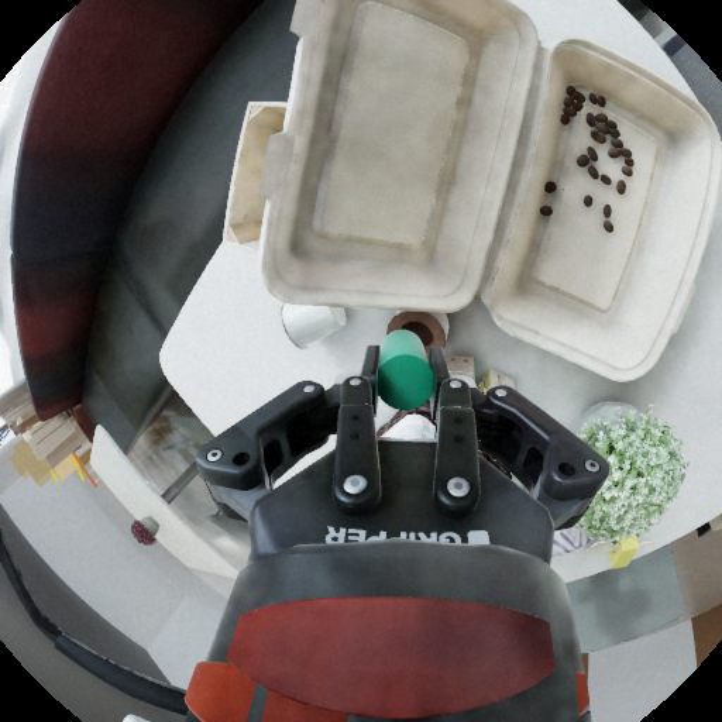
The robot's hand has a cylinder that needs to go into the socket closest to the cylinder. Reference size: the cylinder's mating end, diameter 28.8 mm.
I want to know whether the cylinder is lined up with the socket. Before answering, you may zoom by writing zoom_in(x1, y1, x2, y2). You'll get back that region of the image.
zoom_in(290, 290, 510, 510)
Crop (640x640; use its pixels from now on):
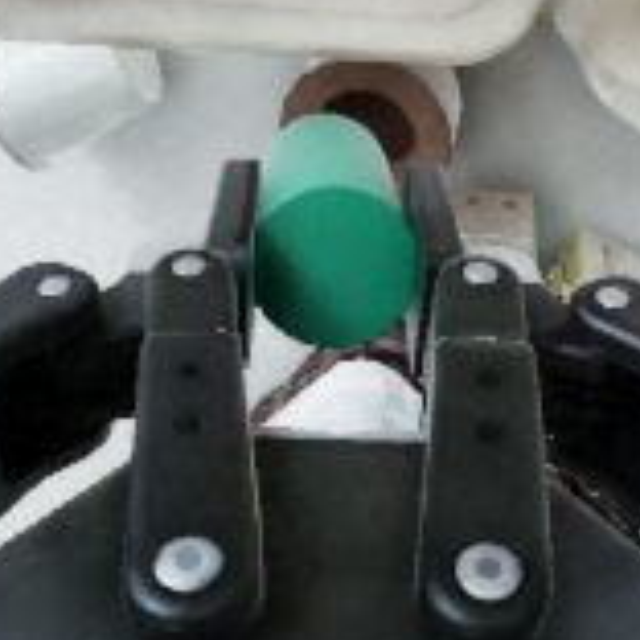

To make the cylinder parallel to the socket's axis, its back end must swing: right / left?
left

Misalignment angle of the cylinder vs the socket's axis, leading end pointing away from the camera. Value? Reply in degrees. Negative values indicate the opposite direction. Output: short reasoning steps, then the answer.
Leading end at (325, 175)
50 mm back along its center line: (330, 246)
If it were straight, that would be at (266, 292)
The difference has a component of 61.7 px toward the camera
At about 4.75 px/mm, that's 61.7 / 4.75 = 13.0 mm
Its back end leans asin(13.0 / 50) = 15° that way, so its leading end points away from the camera
Final answer: 15

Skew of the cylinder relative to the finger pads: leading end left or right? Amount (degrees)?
left, 1°

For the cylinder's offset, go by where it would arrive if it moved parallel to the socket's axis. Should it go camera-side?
No.

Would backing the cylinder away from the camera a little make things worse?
No
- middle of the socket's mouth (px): (363, 140)
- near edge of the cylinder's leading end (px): (349, 117)
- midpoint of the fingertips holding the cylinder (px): (331, 209)
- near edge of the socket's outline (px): (384, 95)
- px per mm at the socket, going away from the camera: 3.3
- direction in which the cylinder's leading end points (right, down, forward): [0.11, -0.28, 0.96]
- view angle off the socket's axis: 25°
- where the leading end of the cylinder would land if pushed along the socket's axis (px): (361, 101)
